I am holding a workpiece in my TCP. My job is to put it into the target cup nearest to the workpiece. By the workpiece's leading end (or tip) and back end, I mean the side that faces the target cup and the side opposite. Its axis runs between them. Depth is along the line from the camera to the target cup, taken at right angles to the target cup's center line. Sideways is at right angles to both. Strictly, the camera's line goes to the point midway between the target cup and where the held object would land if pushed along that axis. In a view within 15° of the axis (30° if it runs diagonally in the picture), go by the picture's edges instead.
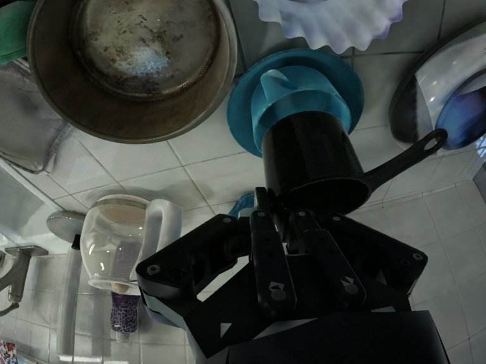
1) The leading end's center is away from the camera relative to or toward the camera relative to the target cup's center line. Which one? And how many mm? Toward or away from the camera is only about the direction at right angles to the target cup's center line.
toward, 14.2 mm

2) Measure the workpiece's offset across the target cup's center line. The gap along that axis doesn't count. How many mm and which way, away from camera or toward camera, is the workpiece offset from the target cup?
14.2 mm toward the camera.

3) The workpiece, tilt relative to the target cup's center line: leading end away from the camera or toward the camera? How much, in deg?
toward, 5 deg

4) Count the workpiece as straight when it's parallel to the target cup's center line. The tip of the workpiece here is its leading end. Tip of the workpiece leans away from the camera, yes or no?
No
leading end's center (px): [303, 139]
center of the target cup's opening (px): [304, 131]
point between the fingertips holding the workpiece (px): [268, 200]
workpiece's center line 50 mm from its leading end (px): [317, 192]
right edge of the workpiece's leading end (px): [342, 127]
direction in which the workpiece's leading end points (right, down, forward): [-0.08, -0.86, 0.51]
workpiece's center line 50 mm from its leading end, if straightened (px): [319, 189]
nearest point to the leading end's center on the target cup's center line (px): [310, 148]
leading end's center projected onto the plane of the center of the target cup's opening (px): [297, 122]
